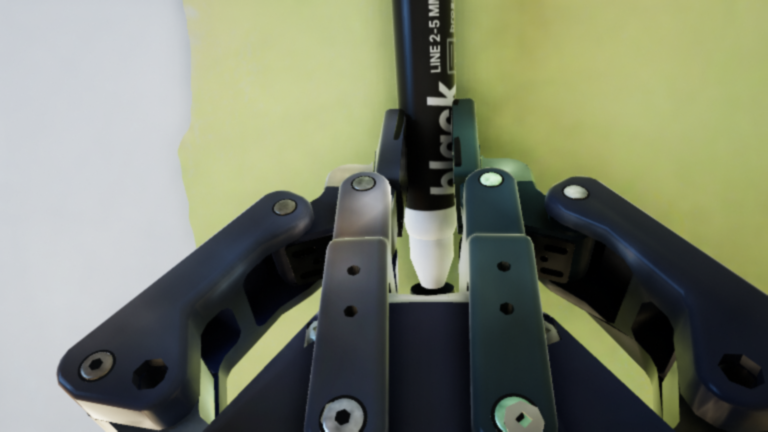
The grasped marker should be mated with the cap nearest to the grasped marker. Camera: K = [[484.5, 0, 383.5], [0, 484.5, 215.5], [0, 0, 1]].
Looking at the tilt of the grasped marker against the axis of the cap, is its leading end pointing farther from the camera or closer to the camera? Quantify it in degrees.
Farther, 5°

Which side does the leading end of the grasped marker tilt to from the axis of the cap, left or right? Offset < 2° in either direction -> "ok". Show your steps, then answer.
Leading end at [432, 283]
50 mm back along its center line: [427, 136]
If it were straight, that would be at [425, 135]
The difference has a component of 2.3 px right
At about 3.19 px/mm, that's 2.3 / 3.19 = 0.7 mm
Its back end leans asin(0.7 / 50) = 1° that way, so its leading end points left
=> ok
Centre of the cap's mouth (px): [432, 289]
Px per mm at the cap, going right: 3.0
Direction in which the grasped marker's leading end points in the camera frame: [0.06, 0.95, 0.30]
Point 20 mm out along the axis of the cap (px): [429, 231]
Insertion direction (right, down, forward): [0.07, 0.97, 0.21]
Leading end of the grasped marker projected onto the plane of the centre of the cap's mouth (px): [433, 287]
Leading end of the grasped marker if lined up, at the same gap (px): [432, 285]
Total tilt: 5°
